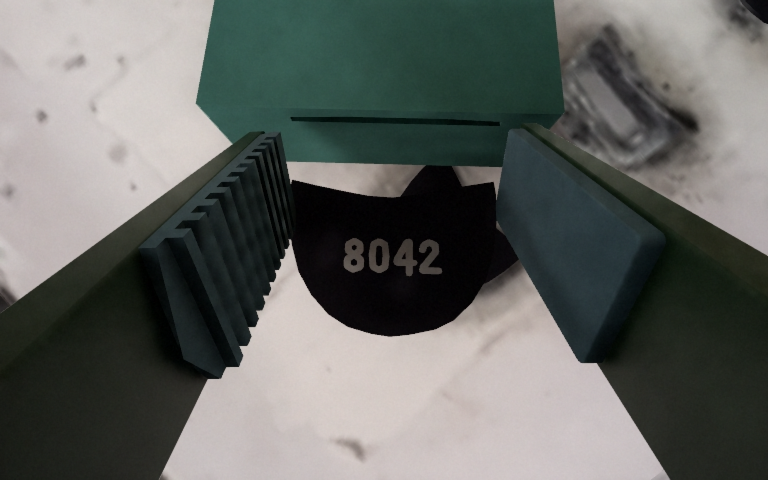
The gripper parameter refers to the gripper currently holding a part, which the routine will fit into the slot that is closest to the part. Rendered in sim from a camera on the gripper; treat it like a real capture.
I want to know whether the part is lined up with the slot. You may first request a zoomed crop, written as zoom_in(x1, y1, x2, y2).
zoom_in(170, 50, 560, 440)
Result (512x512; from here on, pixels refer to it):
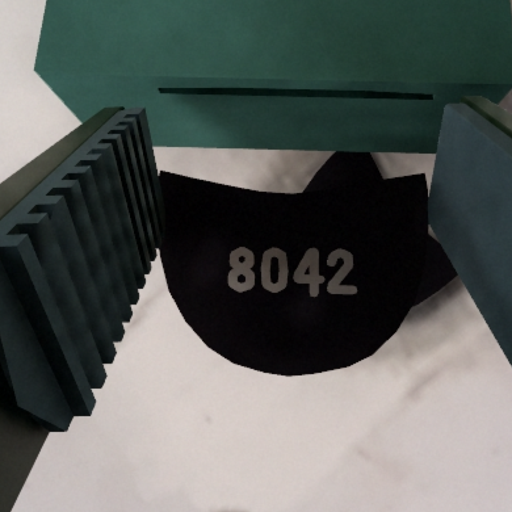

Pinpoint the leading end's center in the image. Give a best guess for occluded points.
x=292, y=170

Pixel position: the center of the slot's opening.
x=296, y=92

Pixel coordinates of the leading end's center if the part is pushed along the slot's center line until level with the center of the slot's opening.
x=294, y=105

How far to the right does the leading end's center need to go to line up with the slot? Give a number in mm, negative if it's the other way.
0

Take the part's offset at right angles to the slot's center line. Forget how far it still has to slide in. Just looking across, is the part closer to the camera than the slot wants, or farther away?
farther away

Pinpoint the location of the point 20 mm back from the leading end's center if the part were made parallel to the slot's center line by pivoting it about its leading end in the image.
x=289, y=269

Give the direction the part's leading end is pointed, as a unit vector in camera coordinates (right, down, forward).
[0.03, -1.00, 0.07]

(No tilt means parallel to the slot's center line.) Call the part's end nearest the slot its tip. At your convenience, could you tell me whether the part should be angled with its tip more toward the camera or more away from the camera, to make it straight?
Away
